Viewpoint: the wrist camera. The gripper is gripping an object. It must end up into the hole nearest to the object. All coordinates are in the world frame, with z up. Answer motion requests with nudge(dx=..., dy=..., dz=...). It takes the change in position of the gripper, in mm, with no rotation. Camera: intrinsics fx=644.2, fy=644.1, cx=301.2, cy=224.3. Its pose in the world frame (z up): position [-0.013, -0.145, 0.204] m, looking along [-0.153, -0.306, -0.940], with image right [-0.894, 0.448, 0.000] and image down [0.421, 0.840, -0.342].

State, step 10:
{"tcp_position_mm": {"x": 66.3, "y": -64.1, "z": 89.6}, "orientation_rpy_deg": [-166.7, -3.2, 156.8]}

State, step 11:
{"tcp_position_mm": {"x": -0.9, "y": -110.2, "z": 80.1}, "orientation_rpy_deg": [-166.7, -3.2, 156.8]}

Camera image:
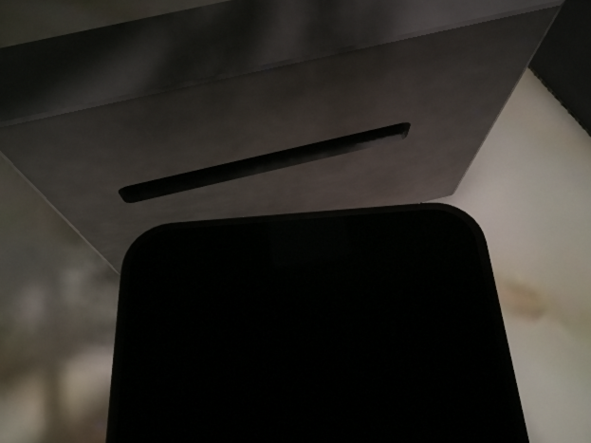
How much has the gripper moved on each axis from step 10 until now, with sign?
{"x": -67.2, "y": -46.1, "z": -9.5}
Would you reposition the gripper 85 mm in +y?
nudge(dx=0.0, dy=85.0, dz=0.0)
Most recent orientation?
[-166.7, -3.2, 156.8]
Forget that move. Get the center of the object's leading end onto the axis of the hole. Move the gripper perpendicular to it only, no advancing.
nudge(dx=2.3, dy=-0.5, dz=-19.1)
